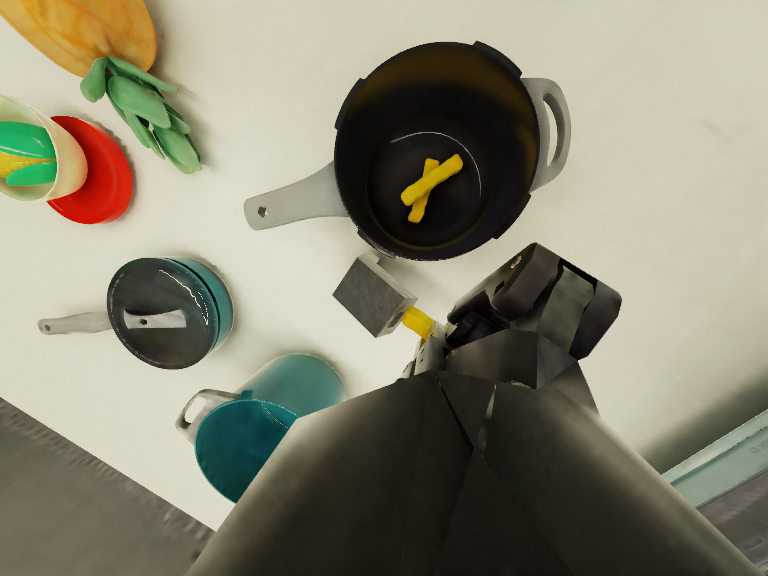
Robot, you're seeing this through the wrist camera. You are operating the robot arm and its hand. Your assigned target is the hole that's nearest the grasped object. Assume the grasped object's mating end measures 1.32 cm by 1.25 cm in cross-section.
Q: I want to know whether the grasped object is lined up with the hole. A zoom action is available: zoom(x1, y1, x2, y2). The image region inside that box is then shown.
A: zoom(350, 260, 450, 360)
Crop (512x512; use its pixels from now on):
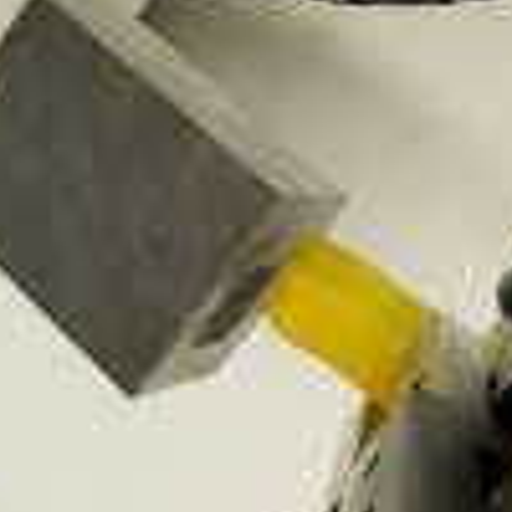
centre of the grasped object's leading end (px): (283, 264)
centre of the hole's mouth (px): (235, 305)
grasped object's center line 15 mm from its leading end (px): (370, 333)
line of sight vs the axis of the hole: 76 degrees
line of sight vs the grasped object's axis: 82 degrees
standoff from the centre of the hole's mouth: 2.5 mm
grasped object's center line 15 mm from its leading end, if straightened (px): (365, 337)
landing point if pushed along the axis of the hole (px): (269, 253)
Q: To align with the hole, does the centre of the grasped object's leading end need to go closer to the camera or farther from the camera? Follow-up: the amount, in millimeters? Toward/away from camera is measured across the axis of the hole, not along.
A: Can't tell exactly from this view: probably between 3.0 mm farther and 16.0 mm farther. I'd look again from closer, or from another side.
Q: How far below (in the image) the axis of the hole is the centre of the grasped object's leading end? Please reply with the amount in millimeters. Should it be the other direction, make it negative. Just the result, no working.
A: -8.7
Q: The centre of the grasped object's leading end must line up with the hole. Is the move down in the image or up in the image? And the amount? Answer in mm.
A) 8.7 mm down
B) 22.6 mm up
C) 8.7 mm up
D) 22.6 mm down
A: A
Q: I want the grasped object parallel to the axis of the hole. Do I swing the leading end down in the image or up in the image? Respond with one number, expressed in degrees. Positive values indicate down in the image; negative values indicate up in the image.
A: -3
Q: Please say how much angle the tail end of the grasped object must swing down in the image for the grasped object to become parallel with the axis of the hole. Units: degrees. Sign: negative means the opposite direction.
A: 3
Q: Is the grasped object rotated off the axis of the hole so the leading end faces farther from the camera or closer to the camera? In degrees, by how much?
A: closer, 6 degrees
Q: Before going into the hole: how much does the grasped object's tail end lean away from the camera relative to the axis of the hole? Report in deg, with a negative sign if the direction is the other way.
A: 6
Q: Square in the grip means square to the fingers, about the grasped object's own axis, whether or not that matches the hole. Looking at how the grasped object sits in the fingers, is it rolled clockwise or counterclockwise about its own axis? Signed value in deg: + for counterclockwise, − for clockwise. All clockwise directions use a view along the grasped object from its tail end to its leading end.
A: 24
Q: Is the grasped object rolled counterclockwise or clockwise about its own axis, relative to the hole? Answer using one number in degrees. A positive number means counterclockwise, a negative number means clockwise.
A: 24
